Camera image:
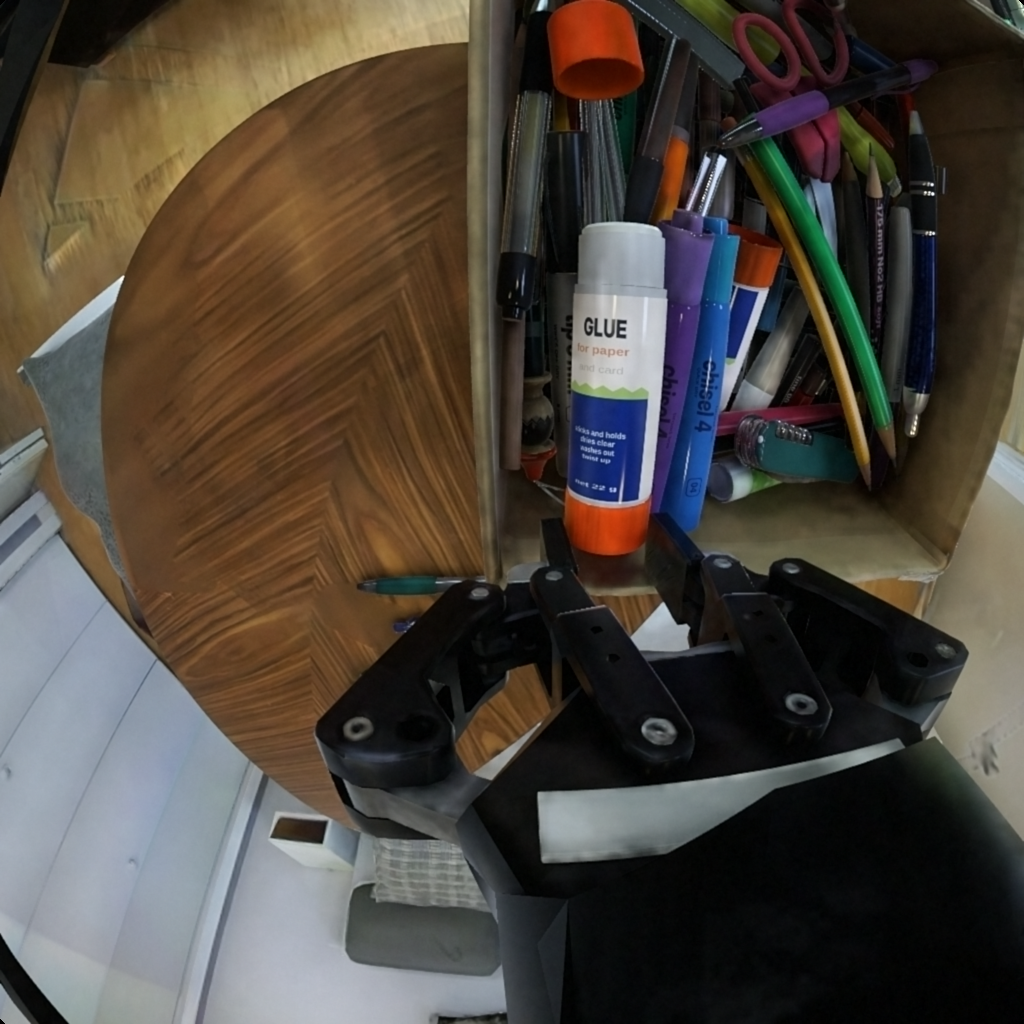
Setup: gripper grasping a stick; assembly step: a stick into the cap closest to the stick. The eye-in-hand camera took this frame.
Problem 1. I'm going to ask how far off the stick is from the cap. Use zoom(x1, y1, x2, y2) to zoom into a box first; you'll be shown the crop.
zoom(394, 0, 1024, 630)
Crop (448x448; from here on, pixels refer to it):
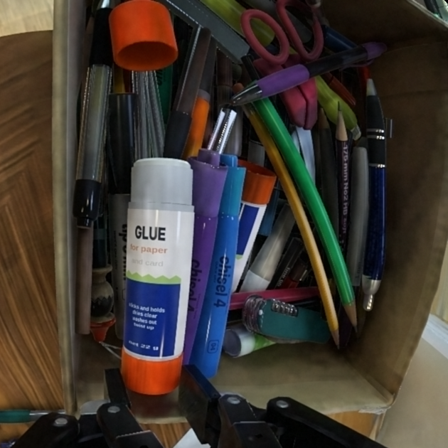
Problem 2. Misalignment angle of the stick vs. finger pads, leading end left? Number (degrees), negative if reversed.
-1
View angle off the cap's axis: 56 deg
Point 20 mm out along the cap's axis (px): [152, 93]
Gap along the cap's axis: 52.0 mm
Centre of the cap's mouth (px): [146, 56]
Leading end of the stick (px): [162, 161]
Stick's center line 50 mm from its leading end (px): [159, 282]
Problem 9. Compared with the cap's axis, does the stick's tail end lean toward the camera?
No
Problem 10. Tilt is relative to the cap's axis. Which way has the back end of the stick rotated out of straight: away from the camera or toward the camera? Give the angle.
Away from the camera, 7°
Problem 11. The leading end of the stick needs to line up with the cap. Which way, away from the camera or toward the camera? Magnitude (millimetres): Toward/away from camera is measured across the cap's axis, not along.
Away, 0.2 mm
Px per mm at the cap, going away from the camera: 1.2
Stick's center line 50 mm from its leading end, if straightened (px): [172, 284]
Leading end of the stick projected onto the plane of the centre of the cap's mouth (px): [146, 56]
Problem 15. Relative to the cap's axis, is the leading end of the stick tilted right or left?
Right
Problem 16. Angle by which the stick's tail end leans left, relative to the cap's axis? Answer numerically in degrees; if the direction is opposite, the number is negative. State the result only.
6
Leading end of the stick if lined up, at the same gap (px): [161, 162]
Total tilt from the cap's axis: 10 deg
